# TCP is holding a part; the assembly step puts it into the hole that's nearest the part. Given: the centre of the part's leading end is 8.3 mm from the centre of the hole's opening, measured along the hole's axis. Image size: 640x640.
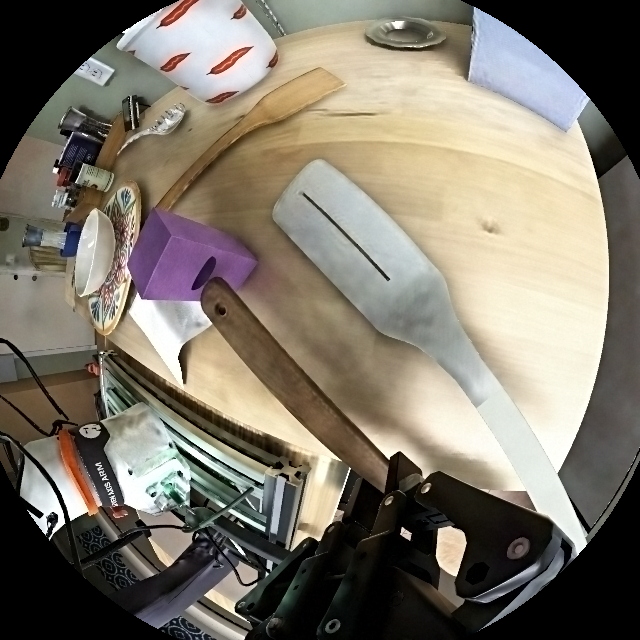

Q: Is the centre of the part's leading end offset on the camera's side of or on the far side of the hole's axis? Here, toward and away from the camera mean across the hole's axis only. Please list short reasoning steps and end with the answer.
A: Leading end at (209, 287), hole at (204, 274)
Gap along the axis ≈ 8.3 mm
Pushed straight in, it lands at (203, 279)
Its miss has a component of 3.7 px away from the camera
Scale that way ≈ 0.87 px/mm
Offset = 3.7 / 0.87 = 4.3 mm
=> far side

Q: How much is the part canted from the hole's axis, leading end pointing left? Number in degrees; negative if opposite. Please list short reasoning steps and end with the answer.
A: Leading end at (209, 287)
50 mm back along its center line: (251, 339)
If it were straight, that would be at (250, 339)
The difference has a component of 0.7 px right
At about 1.63 px/mm, that's 0.7 / 1.63 = 0.4 mm
Its tail end leans asin(0.4 / 50) = 0° that way
=> 0

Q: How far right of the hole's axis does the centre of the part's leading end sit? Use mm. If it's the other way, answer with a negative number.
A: -3.1
